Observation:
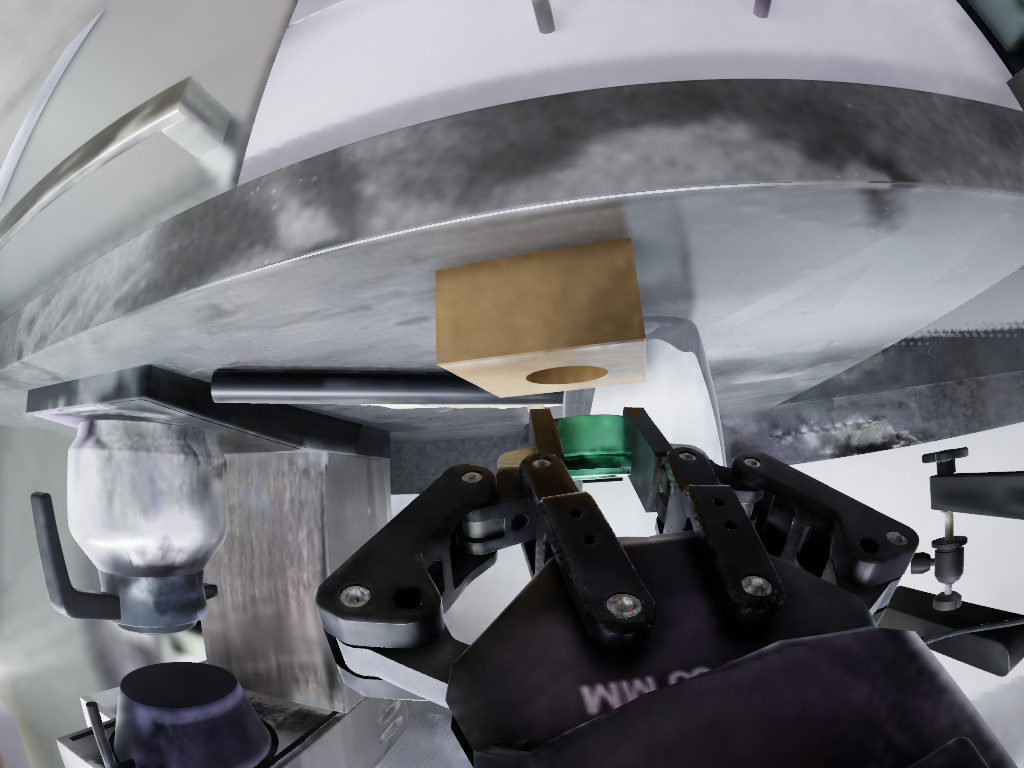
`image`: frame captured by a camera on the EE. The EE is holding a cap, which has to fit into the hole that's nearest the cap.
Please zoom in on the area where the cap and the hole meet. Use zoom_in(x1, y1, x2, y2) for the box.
zoom_in(490, 290, 690, 490)
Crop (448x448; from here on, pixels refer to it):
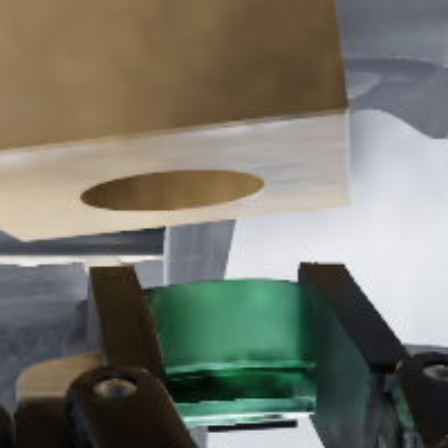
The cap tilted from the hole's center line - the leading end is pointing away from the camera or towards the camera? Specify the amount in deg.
3° away
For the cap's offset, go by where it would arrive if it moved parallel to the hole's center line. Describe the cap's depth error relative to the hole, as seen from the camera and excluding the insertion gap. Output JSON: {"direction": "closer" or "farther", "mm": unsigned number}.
{"direction": "closer", "mm": 16}
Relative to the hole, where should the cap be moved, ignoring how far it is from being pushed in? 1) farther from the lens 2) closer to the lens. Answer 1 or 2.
1
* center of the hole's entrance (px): (172, 192)
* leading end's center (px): (217, 295)
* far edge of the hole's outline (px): (175, 210)
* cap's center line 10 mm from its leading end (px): (221, 357)
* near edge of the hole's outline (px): (169, 171)
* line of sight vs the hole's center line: 78°
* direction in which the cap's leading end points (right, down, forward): [-0.03, -0.97, 0.25]
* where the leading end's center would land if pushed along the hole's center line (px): (206, 168)
